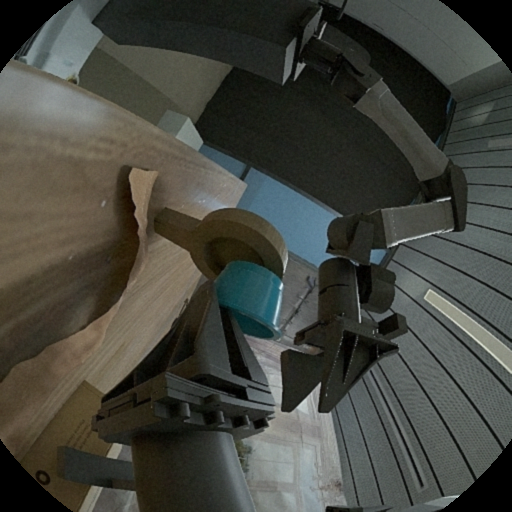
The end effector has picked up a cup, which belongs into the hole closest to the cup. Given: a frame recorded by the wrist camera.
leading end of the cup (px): (254,279)
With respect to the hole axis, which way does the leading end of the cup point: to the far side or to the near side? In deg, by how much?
near side, 13°
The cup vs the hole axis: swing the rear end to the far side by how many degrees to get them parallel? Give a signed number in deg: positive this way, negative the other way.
-13
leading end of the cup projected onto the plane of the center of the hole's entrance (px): (256,272)
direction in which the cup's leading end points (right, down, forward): [0.34, -0.79, 0.51]
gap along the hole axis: 8.2 mm
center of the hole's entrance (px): (233,263)
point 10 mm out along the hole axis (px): (229,271)
